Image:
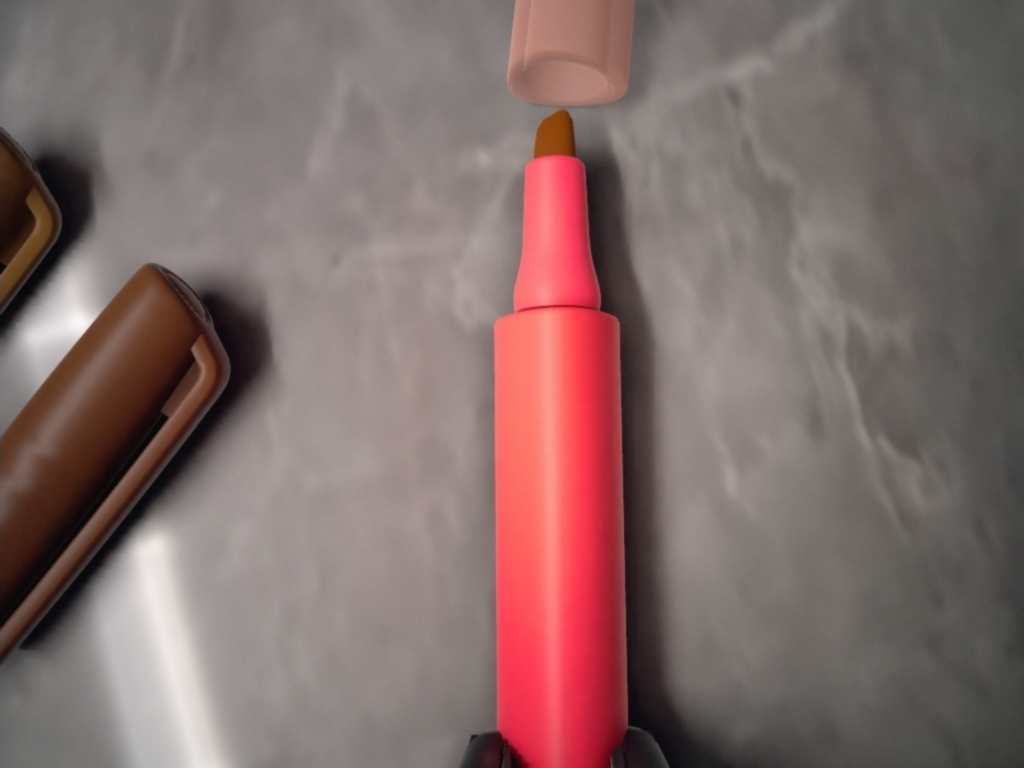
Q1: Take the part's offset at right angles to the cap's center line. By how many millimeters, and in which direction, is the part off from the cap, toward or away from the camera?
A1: 1.9 mm toward the camera

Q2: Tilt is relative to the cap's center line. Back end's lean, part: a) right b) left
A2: a

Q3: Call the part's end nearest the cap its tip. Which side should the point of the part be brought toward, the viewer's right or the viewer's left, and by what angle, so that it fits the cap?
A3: The viewer's right, 6.2°
